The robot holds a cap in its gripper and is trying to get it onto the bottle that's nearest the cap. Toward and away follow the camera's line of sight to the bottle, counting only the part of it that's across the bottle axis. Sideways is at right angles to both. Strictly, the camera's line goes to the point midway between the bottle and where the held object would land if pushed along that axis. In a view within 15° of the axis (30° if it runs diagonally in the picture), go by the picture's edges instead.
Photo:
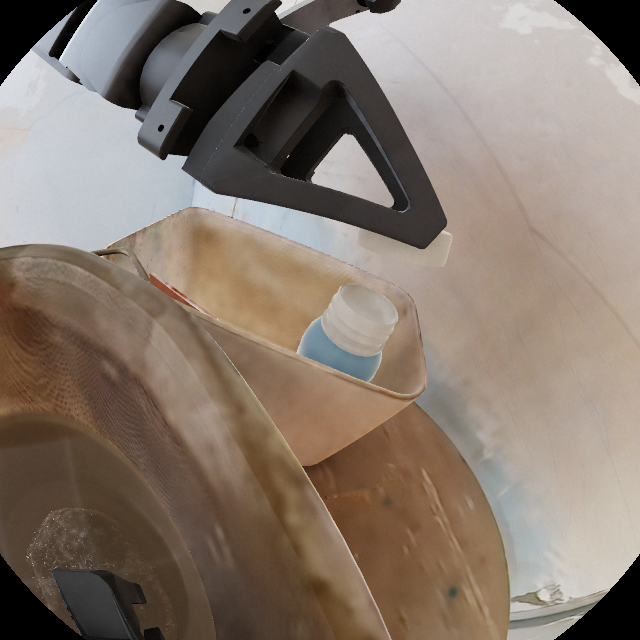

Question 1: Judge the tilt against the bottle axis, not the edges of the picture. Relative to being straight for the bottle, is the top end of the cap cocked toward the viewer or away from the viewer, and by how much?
Away from the viewer, 6°

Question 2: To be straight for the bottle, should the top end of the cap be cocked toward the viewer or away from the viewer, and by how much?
Toward the viewer, 6°

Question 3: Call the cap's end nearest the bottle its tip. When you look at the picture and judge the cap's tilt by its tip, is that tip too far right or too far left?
The tip is too far right.

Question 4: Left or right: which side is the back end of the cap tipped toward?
Left

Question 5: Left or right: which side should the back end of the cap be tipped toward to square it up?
Right

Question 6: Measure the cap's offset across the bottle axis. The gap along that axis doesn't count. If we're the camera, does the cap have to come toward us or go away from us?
away from us

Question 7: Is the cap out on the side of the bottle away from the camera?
No

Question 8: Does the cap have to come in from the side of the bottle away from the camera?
No
